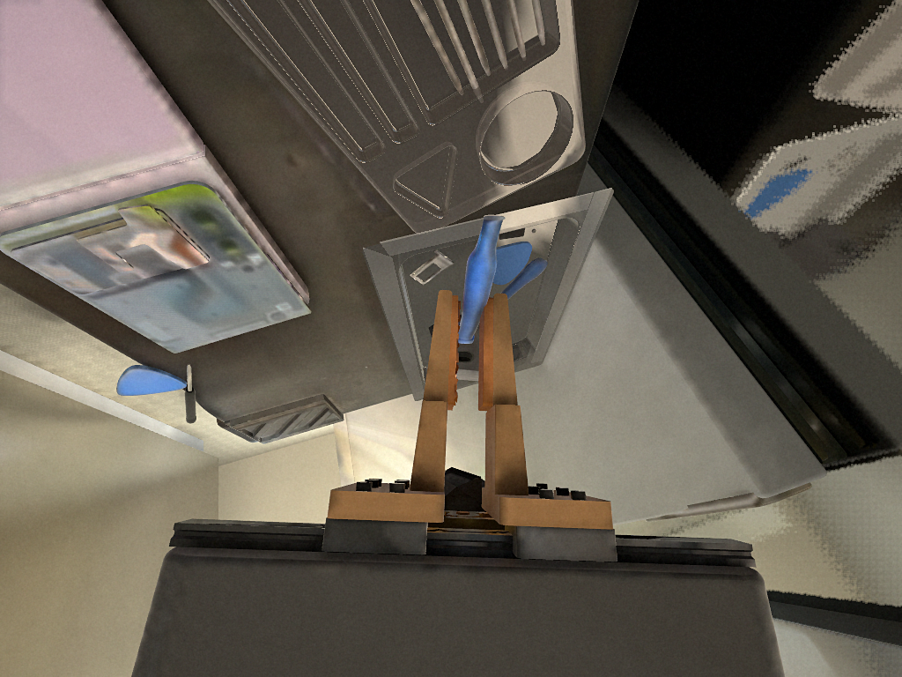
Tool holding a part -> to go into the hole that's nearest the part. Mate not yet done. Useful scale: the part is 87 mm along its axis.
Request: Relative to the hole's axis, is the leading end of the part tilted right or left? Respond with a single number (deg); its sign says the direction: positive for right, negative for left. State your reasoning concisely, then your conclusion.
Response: Leading end at [463, 341]
50 mm back along its center line: [474, 292]
If it were straight, that would be at [471, 295]
The difference has a component of 3.1 px right
At about 3.32 px/mm, that's 3.1 / 3.32 = 0.9 mm
Its rear end leans asin(0.9 / 50) = 1° that way, so its leading end points left
Final answer: -1
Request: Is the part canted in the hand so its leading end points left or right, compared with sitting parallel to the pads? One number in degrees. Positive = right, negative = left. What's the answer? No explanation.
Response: 0
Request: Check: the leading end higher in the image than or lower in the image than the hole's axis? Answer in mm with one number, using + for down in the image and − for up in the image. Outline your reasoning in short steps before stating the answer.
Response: Leading end at [463, 341], hole at [463, 356]
Gap along the axis ≈ 42.6 mm
Pushed straight in, it lands at [459, 363]
Its miss has a component of 7.4 px down in the image
Scale that way ≈ 1.81 px/mm
Offset = 7.4 / 1.81 = 4.1 mm
Final answer: +4.1
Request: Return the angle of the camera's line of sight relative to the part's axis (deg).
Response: 18°
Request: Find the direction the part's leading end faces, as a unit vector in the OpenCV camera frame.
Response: [-0.04, 0.30, 0.95]
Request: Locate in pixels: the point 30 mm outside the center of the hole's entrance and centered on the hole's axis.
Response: [467, 340]
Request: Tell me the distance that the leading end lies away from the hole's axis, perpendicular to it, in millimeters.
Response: 4.8 mm
